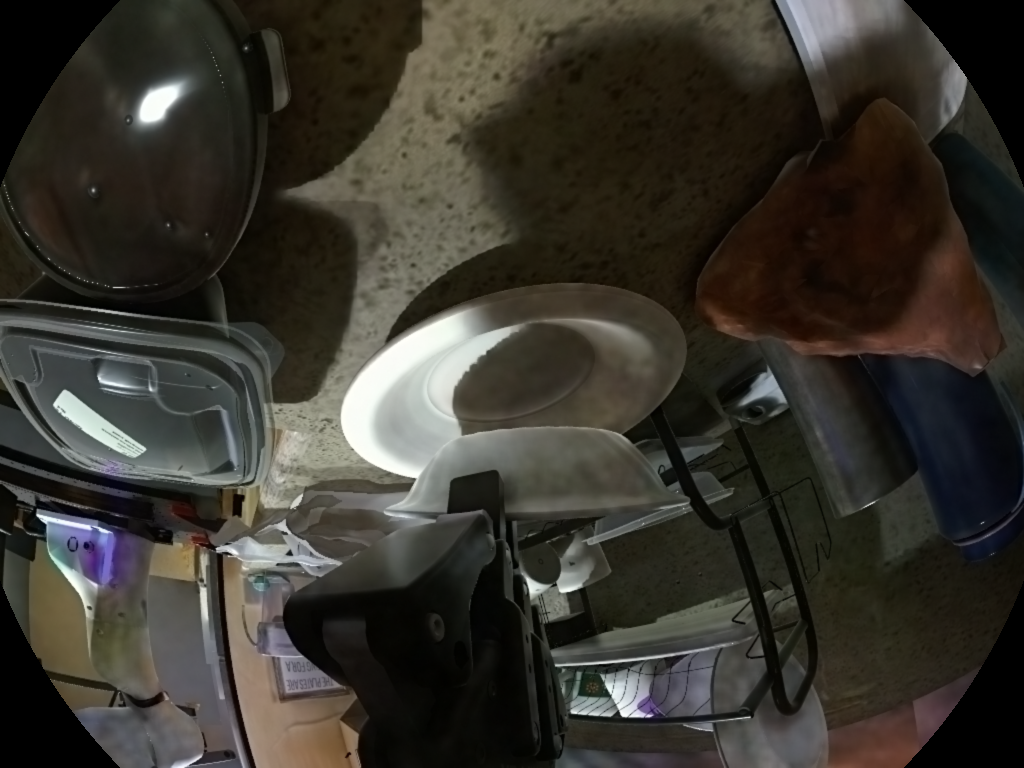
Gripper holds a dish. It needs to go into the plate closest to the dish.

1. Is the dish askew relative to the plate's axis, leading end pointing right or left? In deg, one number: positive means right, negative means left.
12.7

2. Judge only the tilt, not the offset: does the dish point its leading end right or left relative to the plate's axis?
Right

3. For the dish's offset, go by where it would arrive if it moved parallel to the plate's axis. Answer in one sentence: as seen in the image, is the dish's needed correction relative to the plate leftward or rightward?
Its needed correction is leftward.

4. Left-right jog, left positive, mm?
3.5 mm

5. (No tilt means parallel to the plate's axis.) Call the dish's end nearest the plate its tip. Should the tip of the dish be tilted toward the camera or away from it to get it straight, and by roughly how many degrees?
Away from the camera, 12.0°

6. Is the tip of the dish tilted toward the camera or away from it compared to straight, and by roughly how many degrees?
Toward the camera, 12.0°

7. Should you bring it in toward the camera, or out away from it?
Out away from it

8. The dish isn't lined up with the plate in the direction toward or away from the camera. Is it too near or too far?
Too near

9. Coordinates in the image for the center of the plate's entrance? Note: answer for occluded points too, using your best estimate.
(524, 423)

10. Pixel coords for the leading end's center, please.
(535, 442)

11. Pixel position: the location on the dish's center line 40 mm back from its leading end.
(537, 506)

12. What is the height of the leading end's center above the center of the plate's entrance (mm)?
16.1 mm

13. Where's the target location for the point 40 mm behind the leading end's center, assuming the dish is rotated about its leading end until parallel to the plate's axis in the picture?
(551, 503)

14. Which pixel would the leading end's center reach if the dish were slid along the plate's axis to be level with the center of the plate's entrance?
(528, 420)
